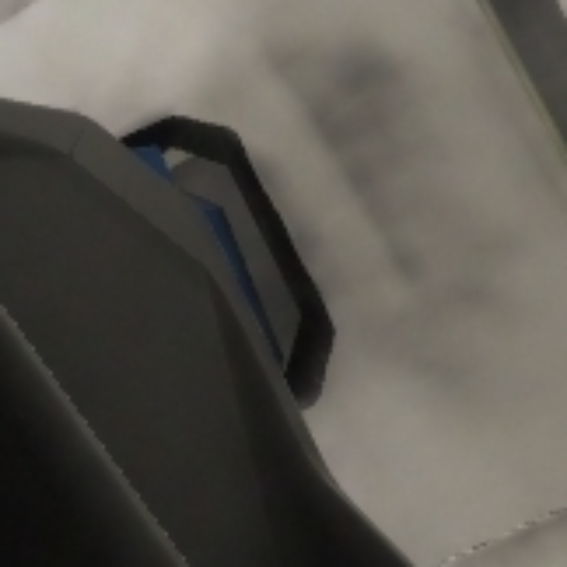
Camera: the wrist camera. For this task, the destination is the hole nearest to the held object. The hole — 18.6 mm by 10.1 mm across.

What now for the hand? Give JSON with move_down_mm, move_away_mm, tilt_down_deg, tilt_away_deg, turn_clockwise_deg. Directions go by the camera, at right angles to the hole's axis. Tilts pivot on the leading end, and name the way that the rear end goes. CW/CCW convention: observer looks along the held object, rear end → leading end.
{"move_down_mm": -2.2, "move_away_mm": 0.4, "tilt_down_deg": -2, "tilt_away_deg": 1, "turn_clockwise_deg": -5}
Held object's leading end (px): (198, 305)
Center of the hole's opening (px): (207, 270)
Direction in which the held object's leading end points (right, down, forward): [0.36, -0.01, 0.93]
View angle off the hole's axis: 23.1°
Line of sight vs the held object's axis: 22.5°
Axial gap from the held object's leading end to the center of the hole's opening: 0.0041 m
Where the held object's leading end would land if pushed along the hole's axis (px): (219, 299)
